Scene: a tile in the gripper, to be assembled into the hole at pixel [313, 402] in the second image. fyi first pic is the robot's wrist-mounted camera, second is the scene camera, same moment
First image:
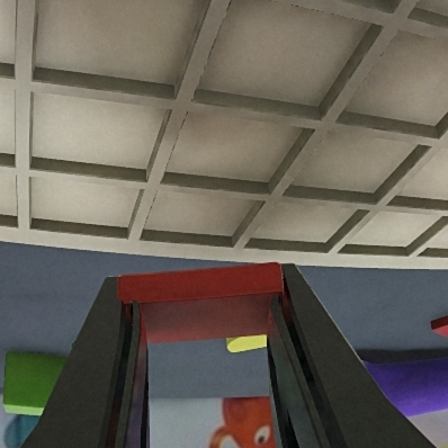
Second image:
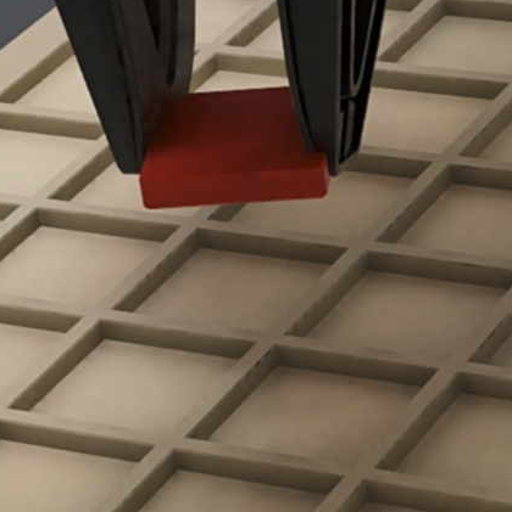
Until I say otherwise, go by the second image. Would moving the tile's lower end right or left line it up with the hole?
Right

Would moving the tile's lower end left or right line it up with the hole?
Right

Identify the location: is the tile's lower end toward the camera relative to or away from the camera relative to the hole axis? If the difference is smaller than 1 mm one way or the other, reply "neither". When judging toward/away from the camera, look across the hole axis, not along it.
Away

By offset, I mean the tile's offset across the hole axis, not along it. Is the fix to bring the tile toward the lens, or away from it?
Toward the lens, 10.6 mm.

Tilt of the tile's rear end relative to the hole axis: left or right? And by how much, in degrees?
0°

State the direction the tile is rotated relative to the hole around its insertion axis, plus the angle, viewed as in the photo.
counterclockwise, 22°

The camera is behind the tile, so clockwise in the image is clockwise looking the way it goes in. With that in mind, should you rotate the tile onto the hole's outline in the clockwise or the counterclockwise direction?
Rotate it in the clockwise direction.

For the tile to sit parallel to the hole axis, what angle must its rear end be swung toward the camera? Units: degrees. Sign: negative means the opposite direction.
-1

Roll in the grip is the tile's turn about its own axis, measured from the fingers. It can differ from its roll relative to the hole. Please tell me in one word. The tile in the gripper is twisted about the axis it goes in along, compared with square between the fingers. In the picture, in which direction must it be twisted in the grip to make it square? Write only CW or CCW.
CW

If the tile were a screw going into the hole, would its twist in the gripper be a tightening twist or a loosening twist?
It would be a loosening twist of 7 degrees.
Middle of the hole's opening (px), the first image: [233, 158]
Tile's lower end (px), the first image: [206, 294]
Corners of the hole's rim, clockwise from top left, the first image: [187, 112], [314, 129], [269, 194], [160, 183]
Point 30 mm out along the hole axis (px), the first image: [244, 290]
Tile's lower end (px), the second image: [245, 161]
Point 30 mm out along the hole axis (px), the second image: [285, 214]
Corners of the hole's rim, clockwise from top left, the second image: [275, 344], [438, 369], [353, 464], [185, 437]
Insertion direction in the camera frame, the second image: [0.11, 0.85, 0.52]
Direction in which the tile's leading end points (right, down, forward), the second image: [0.11, 0.83, 0.54]
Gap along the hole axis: 33.7 mm
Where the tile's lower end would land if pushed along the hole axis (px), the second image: [277, 370]
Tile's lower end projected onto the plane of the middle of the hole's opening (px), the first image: [199, 134]

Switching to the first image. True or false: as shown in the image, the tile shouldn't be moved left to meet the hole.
True

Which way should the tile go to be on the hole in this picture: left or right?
right
